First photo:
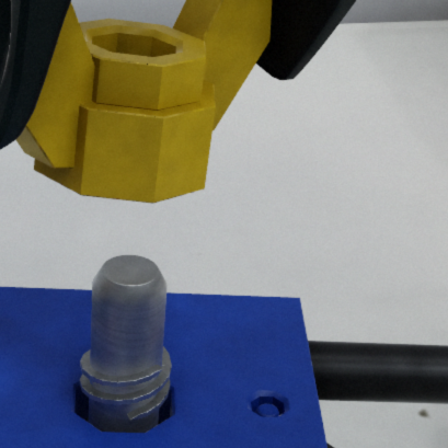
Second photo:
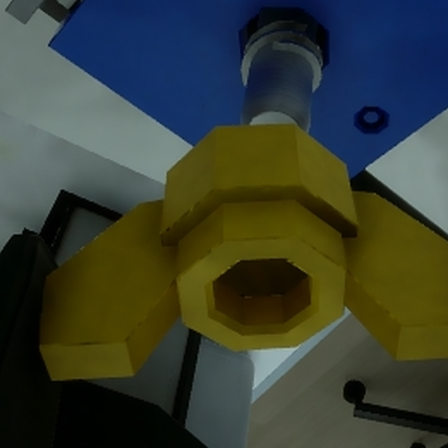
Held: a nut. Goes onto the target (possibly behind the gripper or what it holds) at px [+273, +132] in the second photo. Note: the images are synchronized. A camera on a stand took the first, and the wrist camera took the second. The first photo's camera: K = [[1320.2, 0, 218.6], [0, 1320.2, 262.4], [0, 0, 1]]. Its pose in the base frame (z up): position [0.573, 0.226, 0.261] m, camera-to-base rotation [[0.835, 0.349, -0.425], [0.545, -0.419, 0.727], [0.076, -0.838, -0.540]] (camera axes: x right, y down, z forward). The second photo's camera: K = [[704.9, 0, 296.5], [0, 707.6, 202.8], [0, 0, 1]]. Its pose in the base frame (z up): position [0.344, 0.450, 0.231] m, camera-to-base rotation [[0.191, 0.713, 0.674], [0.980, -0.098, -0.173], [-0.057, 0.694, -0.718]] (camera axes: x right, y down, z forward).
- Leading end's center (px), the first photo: (120, 168)
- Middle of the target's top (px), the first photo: (130, 269)
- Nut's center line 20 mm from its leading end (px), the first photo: (130, 74)
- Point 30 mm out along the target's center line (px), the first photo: (136, 144)
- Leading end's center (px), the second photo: (258, 194)
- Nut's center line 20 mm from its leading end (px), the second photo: (261, 268)
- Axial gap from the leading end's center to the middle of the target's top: 23 mm
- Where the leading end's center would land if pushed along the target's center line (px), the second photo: (268, 121)
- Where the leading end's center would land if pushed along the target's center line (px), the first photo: (116, 265)

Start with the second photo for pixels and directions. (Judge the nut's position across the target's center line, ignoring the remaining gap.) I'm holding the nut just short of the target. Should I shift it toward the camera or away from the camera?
I should shift it away from the camera.

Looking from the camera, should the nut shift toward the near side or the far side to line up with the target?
Far side

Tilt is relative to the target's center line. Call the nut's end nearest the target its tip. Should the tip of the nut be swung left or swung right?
It should be swung right.

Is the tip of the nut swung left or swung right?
It's swung left.

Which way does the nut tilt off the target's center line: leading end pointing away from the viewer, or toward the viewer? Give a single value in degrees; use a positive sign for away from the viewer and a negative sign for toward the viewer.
3.8

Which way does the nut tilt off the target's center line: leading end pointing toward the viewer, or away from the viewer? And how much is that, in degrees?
Away, 3.8°
